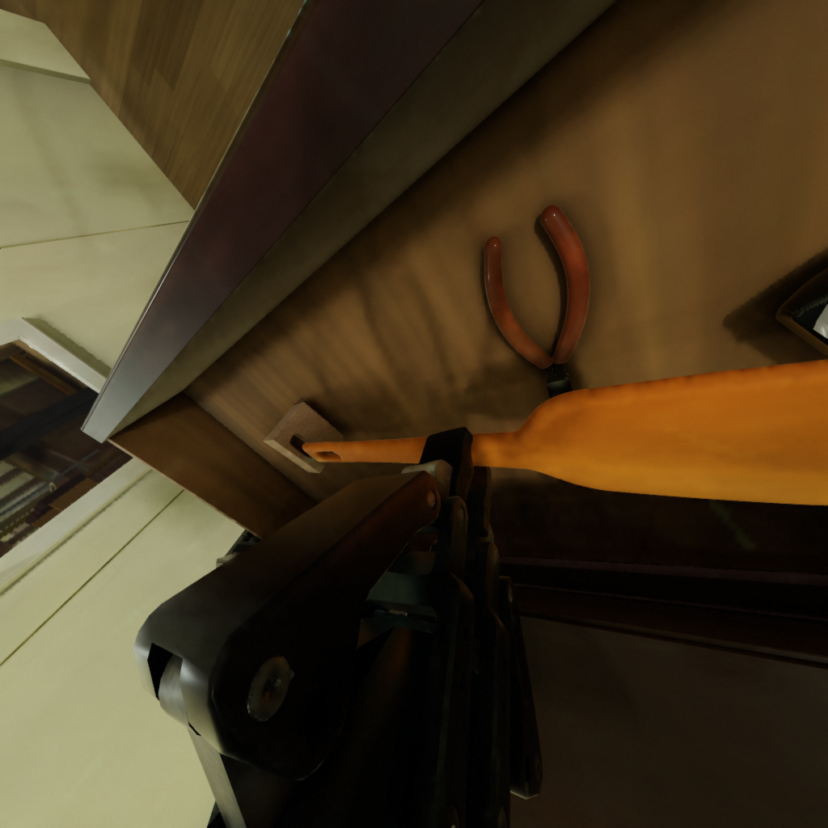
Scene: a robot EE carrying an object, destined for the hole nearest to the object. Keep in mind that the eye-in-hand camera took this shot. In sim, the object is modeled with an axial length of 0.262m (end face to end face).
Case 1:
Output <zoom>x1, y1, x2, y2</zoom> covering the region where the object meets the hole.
<zoom>270, 390, 410, 530</zoom>
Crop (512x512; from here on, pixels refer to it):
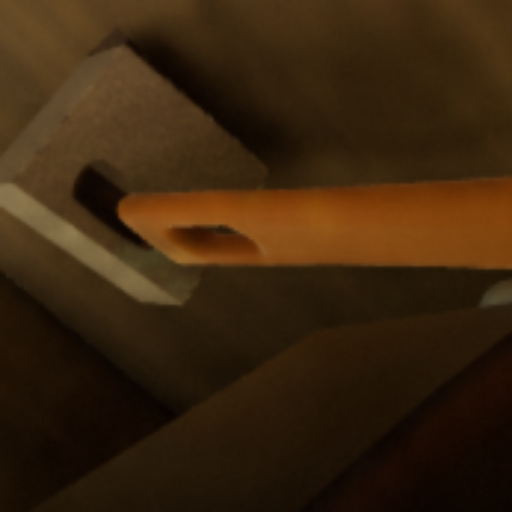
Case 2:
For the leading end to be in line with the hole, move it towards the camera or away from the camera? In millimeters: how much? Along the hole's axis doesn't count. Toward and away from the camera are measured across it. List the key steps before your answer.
Leading end at [153, 230], hole at [124, 206]
Gap along the axis ≈ 26.4 mm
Pushed straight in, it lands at [104, 231]
Its miss has a component of 19.8 px towards the camera
Scale that way ≈ 3.96 px/mm
Offset = 19.8 / 3.96 = 5.0 mm
So: 5.0 mm away
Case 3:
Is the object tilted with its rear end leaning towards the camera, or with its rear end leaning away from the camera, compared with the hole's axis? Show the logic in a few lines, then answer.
If it were straight, the object would be seen about 25° from end-on
It's seen about 29° from end-on
Its rear end leans 29 - 25 = 4° away from the camera, so its leading end points towards the camera
So: away
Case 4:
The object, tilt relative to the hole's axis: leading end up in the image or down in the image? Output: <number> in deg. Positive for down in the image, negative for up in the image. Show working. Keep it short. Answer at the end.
Leading end at [153, 230]
50 mm back along its center line: [283, 231]
If it were straight, that would be at [269, 227]
The difference has a component of 5.5 px down in the image
At about 5.12 px/mm, that's 5.5 / 5.12 = 1.1 mm
Its rear end leans asin(1.1 / 50) = 1° that way, so its leading end points up in the image
So: -1
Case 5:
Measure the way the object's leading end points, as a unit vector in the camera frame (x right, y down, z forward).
[-0.77, 0.09, 0.64]
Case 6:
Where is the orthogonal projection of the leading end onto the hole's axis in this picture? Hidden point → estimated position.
[173, 203]
